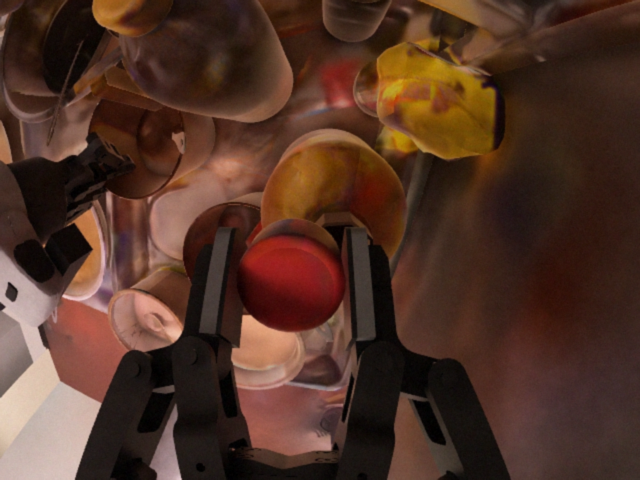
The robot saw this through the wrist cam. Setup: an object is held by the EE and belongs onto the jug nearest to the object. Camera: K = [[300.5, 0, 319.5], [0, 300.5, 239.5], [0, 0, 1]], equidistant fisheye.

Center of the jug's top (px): (340, 254)
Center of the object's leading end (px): (294, 263)
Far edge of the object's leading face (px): (295, 304)
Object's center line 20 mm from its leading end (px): (290, 286)
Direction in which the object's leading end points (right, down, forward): [-0.02, -0.30, 0.95]
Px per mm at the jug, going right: 2.4
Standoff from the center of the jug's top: 13 mm
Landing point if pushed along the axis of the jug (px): (296, 251)
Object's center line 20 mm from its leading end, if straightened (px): (289, 288)

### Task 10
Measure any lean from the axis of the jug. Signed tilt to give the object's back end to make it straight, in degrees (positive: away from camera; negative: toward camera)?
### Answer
+2°

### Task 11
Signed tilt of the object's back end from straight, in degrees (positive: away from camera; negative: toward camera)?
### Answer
-2°

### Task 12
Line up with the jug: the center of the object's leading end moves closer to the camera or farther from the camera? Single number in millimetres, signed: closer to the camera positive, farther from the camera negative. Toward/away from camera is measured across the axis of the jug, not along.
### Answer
-1

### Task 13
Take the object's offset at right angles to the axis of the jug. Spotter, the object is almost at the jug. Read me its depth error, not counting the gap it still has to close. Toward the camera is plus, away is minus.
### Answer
+1 mm
